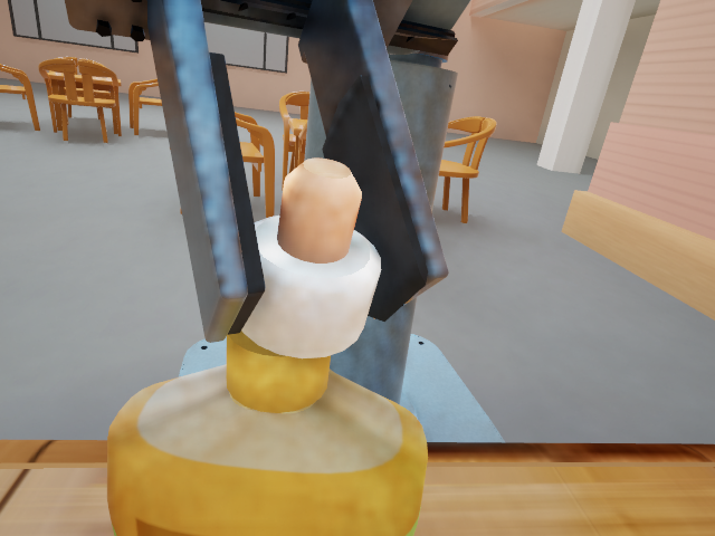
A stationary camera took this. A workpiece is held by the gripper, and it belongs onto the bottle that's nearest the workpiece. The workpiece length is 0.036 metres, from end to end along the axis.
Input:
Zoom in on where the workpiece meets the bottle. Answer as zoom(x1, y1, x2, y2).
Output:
zoom(90, 70, 460, 440)
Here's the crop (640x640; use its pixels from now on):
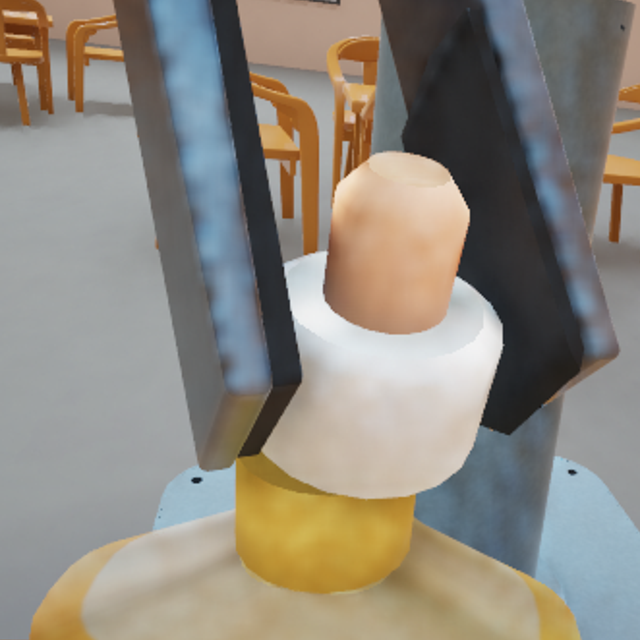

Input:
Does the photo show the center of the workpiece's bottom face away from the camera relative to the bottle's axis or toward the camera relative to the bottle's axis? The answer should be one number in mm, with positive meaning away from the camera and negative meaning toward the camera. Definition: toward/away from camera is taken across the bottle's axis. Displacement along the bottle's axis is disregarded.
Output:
+1.6

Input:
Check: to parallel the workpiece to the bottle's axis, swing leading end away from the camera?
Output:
no

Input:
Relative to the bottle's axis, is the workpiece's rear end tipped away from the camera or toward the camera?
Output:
toward

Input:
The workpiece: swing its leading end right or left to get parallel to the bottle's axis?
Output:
right

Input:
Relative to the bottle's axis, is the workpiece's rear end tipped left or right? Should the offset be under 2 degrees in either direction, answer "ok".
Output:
right

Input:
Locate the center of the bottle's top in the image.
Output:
[330, 442]

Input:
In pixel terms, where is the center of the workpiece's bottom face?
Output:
[364, 414]

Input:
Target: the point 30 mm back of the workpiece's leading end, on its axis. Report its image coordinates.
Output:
[400, 218]

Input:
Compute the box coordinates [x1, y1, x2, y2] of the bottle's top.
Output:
[235, 399, 422, 496]

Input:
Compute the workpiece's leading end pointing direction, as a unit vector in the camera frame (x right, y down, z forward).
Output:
[-0.21, 0.81, 0.55]

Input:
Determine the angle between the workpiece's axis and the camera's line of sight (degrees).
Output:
50 degrees

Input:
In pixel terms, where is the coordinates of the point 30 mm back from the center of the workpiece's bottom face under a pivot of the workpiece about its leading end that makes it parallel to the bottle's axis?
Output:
[382, 198]

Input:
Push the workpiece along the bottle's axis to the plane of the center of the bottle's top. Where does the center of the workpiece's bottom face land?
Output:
[362, 438]
